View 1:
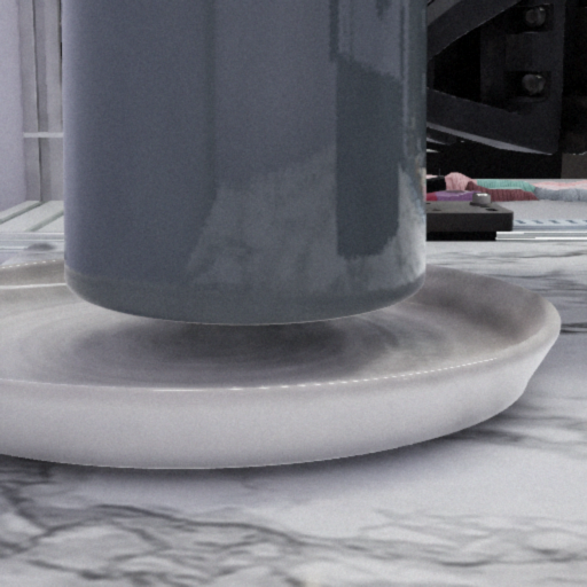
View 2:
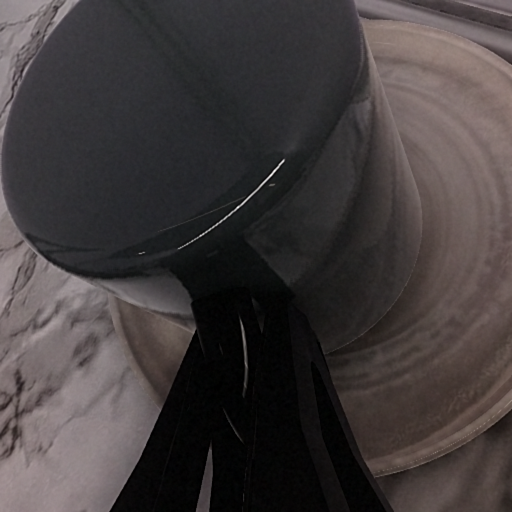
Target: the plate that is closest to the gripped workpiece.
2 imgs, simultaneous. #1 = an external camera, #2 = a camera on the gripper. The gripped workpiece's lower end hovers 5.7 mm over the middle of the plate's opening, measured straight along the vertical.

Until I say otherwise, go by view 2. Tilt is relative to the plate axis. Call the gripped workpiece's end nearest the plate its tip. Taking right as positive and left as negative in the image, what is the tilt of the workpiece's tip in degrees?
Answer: 3°
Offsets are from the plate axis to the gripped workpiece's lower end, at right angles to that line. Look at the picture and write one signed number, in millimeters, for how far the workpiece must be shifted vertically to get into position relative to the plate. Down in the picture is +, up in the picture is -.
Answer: -7.9 mm
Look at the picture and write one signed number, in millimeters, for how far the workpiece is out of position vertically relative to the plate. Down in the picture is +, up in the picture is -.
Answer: +7.9 mm
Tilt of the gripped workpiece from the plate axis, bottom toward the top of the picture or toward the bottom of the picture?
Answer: Down
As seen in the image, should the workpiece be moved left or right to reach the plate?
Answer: Right
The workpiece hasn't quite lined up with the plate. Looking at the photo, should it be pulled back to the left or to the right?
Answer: It should be pulled back to the right.
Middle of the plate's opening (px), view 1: [208, 297]
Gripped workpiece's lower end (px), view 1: [246, 277]
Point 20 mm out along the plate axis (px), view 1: [208, 224]
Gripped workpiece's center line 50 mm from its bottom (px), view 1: [246, 89]
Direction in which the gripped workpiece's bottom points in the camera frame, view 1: [-0.01, 0.97, 0.25]
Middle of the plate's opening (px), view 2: [307, 216]
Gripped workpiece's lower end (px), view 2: [287, 232]
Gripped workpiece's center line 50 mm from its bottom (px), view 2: [226, 165]
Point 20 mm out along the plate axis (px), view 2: [292, 194]
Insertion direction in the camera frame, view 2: [0.35, 0.31, 0.88]
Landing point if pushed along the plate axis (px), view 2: [291, 237]
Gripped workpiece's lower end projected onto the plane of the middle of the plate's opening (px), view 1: [246, 297]
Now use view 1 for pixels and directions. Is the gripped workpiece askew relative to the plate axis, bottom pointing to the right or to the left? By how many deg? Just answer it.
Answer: 0°
